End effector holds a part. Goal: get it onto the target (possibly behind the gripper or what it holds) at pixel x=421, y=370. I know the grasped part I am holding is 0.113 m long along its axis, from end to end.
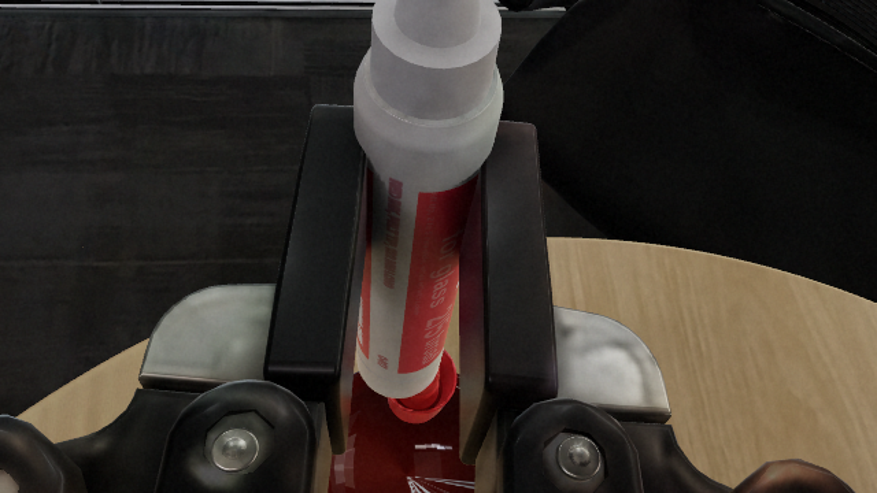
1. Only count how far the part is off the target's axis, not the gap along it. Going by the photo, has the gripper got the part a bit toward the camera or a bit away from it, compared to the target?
A bit toward the camera, 3 mm.
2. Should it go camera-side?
No.
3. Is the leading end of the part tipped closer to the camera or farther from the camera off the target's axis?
closer
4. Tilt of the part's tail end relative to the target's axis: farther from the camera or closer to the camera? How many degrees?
3 degrees farther
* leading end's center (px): (398, 359)
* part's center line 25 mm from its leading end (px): (403, 315)
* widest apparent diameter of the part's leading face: 82 px
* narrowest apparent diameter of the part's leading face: 78 px
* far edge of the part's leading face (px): (404, 321)
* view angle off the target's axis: 16 degrees
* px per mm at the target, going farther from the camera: 4.0
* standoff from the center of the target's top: 16 mm
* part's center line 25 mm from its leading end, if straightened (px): (401, 321)
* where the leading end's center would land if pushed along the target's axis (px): (396, 378)
